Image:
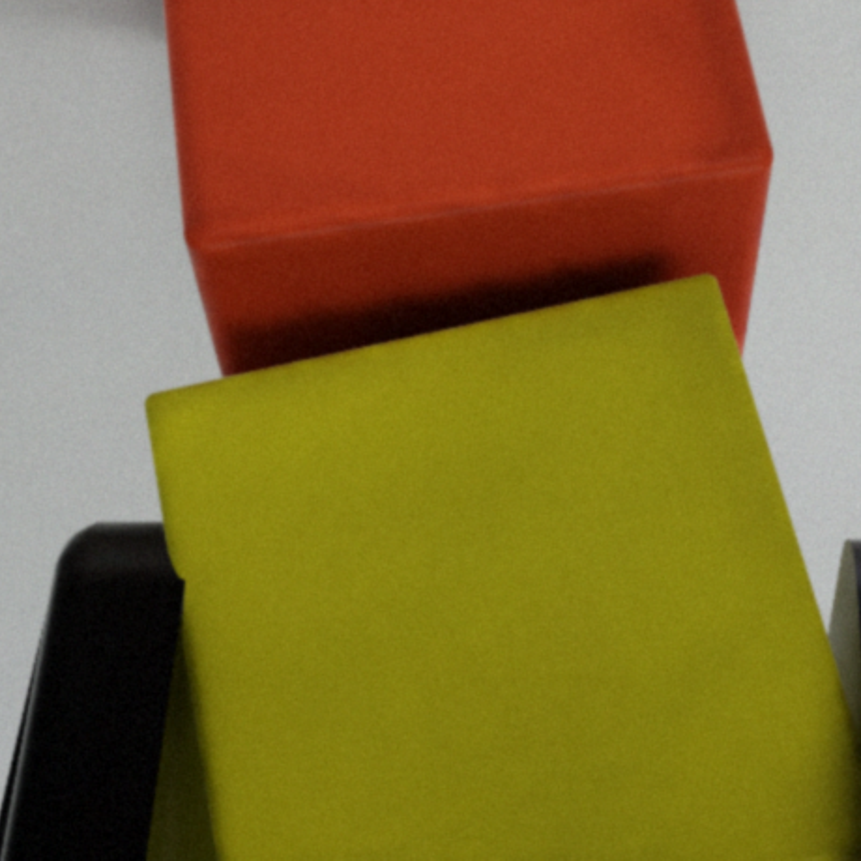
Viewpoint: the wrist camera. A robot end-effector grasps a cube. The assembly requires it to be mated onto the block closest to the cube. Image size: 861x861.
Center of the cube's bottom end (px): (446, 450)
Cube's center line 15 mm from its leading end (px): (506, 708)
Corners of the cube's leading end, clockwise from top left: (140, 390), (715, 267), (688, 498), (220, 605)
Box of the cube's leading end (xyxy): [140, 267, 715, 605]
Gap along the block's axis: 4 mm
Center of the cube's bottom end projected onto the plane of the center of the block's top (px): (437, 392)
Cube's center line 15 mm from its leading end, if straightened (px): (489, 711)

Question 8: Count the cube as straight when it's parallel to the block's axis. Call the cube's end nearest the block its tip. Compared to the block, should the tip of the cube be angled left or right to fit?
Right.

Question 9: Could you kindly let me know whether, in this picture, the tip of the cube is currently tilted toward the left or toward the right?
The tip is tilted toward the left.

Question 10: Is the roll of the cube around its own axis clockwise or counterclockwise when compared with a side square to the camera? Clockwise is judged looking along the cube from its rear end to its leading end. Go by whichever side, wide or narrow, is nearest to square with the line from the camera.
Clockwise

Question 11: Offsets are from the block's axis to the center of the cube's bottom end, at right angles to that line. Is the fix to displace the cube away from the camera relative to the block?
No

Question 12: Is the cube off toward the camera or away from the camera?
away from the camera

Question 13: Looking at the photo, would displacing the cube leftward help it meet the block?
No

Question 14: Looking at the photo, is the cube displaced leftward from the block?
Yes

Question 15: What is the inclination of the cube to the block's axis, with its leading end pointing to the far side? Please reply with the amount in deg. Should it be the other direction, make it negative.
0
